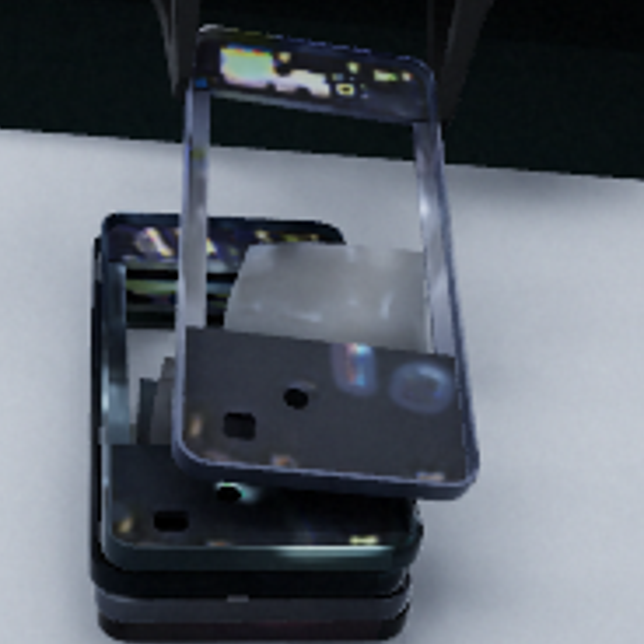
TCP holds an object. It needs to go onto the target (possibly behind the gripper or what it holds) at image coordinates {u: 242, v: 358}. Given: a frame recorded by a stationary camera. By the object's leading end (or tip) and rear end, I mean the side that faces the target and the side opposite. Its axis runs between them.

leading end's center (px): x=316, y=249
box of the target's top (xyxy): [99, 211, 432, 552]
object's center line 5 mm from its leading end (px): x=320, y=237
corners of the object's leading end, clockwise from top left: x=187, y=39, x=427, y=77, x=476, y=506, x=169, y=479
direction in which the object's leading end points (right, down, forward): [-0.26, 0.66, 0.71]
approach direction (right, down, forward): [-0.15, 0.86, 0.49]
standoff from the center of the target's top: 27.9 mm
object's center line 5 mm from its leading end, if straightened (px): x=319, y=233
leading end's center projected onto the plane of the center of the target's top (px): x=305, y=332

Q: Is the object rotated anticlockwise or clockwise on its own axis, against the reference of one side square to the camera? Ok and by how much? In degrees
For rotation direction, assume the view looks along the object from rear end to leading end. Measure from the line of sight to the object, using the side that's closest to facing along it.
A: anticlockwise, 13.9°

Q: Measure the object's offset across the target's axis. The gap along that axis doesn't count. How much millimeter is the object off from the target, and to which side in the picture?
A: 16.7 mm to the right

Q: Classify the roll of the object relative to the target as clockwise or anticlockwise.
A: clockwise

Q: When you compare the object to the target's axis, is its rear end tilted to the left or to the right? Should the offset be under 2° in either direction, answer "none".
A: right

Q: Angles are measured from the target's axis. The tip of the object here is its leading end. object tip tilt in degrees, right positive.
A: -6.2

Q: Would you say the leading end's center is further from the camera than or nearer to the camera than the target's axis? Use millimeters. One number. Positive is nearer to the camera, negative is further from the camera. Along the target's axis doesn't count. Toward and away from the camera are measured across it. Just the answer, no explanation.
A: -17.7

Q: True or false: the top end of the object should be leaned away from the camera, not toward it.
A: True

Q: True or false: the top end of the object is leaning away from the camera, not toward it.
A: False
